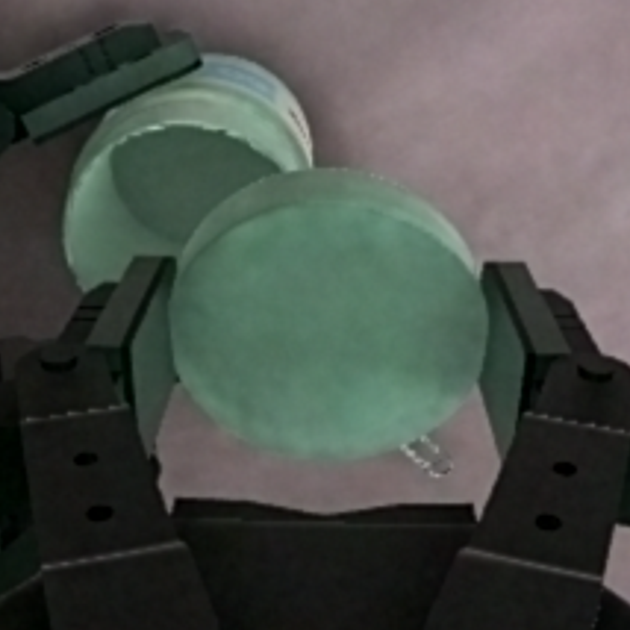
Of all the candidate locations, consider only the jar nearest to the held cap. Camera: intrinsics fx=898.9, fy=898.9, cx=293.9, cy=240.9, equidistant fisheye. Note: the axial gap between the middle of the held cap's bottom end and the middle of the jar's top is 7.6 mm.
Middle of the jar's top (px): (182, 237)
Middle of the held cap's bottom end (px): (327, 302)
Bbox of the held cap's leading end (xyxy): [176, 164, 477, 416]
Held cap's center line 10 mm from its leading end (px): (325, 335)
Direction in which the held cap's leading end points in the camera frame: [0.05, -0.50, 0.86]
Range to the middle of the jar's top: 16.5 cm
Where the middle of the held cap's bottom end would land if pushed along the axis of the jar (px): (325, 282)

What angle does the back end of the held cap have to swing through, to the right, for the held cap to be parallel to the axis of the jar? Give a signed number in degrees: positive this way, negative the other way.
3

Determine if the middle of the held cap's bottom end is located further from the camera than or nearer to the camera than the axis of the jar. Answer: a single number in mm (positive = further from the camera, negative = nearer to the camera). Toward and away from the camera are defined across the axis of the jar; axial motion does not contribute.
7

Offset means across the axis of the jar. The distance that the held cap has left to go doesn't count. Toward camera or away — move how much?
7 mm toward the camera.

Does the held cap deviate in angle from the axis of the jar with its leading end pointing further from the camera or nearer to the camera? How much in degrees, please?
Nearer, 6°

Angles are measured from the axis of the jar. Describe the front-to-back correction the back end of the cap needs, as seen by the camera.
Leaning toward the camera
